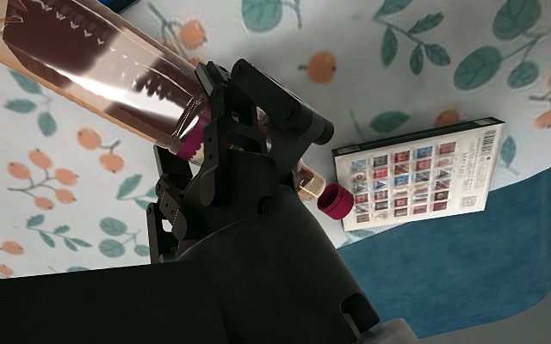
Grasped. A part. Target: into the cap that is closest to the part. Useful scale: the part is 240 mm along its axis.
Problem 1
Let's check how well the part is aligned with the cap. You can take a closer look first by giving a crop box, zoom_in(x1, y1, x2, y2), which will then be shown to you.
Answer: zoom_in(280, 150, 380, 250)
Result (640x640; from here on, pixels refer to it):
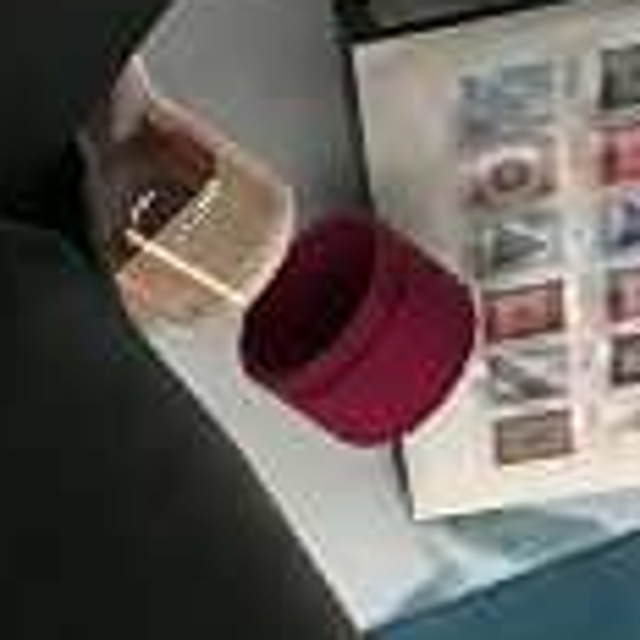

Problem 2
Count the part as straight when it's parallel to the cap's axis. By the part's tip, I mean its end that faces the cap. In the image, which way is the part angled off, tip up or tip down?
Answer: Tip up

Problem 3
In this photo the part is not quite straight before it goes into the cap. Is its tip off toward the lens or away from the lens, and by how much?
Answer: Away from the lens, 8.3°

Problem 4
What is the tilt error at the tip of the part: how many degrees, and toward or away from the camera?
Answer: 8.3° away from the camera

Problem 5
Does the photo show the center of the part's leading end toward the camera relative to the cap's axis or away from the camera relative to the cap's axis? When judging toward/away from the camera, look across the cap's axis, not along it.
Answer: away

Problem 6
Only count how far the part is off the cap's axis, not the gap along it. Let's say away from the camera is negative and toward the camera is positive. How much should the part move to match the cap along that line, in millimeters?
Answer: +8.6 mm

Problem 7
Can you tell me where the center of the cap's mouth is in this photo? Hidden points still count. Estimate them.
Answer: (310, 296)

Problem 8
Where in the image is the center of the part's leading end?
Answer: (232, 247)

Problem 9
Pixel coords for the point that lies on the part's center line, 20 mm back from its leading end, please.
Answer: (133, 189)

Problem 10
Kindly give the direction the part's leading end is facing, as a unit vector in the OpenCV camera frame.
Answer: [0.79, 0.45, 0.41]

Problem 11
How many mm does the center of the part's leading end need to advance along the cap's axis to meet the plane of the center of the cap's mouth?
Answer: 10.7 mm

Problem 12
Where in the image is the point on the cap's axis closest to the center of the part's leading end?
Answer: (256, 258)

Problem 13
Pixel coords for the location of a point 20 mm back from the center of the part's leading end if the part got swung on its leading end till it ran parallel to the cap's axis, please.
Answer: (130, 177)
